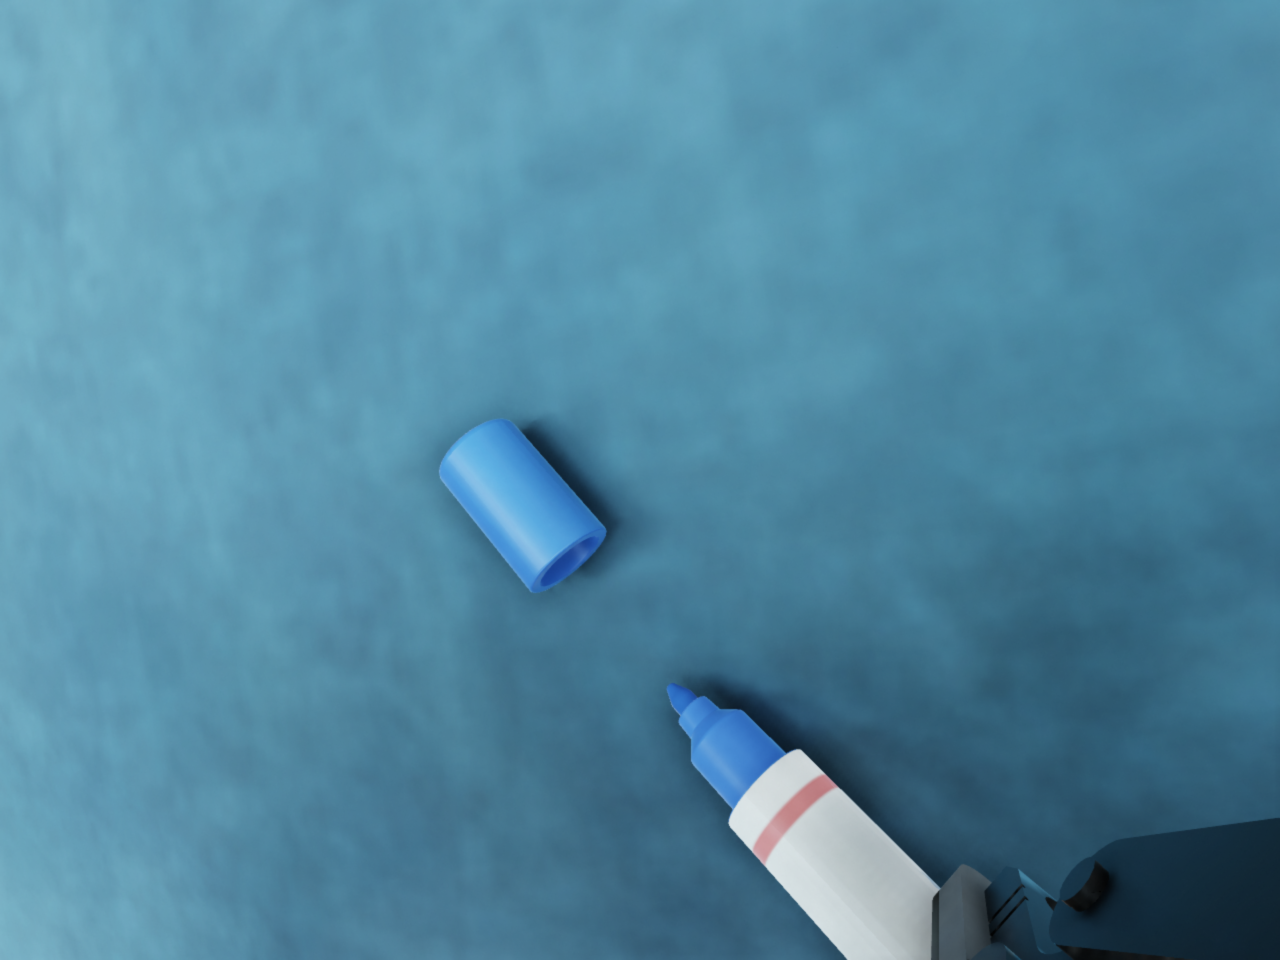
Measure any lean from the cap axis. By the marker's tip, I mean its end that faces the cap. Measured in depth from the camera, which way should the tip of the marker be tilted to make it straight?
Toward the camera
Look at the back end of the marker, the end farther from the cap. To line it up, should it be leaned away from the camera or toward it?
Away
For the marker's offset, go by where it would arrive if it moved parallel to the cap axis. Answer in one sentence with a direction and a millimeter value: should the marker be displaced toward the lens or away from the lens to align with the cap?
It should be displaced 4.4 mm toward the lens.
